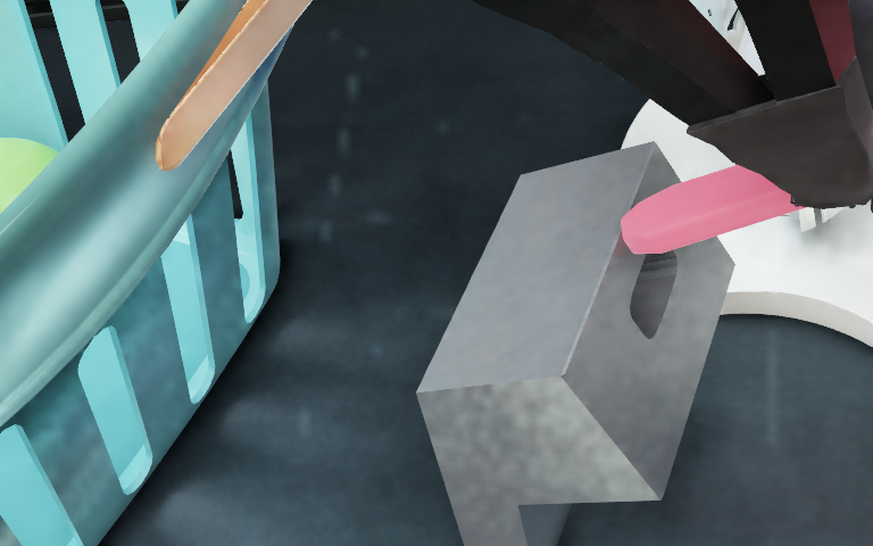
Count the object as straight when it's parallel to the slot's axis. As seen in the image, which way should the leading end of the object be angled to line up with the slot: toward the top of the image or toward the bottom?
top

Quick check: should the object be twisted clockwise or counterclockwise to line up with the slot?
counterclockwise

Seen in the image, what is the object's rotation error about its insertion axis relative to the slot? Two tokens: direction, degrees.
clockwise 9

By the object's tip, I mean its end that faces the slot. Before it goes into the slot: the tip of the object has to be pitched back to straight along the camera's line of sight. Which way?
Toward the lens

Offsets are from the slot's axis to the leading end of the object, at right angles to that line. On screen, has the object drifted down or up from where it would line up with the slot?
Up

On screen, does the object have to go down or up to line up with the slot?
Down

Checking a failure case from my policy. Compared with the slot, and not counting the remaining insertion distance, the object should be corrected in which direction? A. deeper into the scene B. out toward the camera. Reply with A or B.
A
